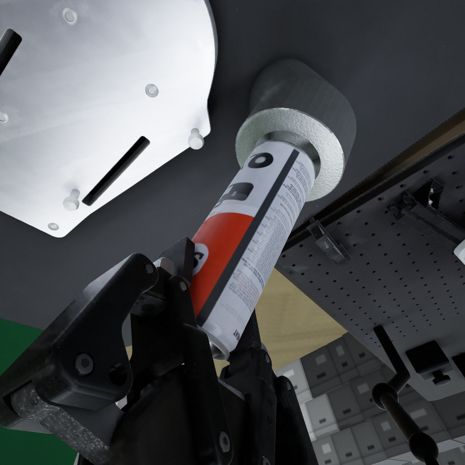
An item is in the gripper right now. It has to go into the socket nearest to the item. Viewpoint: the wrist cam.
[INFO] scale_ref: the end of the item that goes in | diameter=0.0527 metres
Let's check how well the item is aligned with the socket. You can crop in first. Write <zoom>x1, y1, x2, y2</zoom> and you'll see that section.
<zoom>130, 90, 410, 370</zoom>
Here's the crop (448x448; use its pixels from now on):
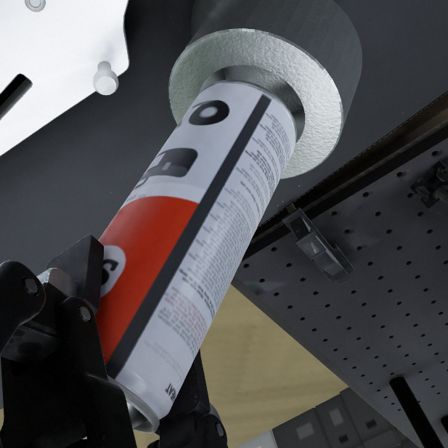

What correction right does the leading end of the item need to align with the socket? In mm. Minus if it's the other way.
-0.1

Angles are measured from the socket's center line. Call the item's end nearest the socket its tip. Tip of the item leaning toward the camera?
Yes

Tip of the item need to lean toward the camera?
No

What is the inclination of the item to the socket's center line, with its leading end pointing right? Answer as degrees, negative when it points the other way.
2

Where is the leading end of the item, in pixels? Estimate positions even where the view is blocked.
(244, 125)

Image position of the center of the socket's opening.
(249, 114)

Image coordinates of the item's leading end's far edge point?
(227, 157)

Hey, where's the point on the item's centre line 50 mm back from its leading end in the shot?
(201, 198)

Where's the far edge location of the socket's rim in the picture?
(231, 149)

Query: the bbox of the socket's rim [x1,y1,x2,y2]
[198, 65, 305, 156]

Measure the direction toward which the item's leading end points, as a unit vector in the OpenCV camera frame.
[0.45, -0.74, 0.50]

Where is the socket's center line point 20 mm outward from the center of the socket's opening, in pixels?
(236, 140)

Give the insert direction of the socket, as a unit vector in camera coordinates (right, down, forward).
[0.41, -0.74, 0.54]

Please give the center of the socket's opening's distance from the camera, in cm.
24.6 cm

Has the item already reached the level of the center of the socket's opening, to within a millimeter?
no

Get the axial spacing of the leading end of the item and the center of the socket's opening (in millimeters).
8.0 mm

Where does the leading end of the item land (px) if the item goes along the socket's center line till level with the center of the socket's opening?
(249, 115)

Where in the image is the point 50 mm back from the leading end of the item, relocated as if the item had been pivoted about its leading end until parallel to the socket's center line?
(206, 198)

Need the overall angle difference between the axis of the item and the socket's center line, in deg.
3°
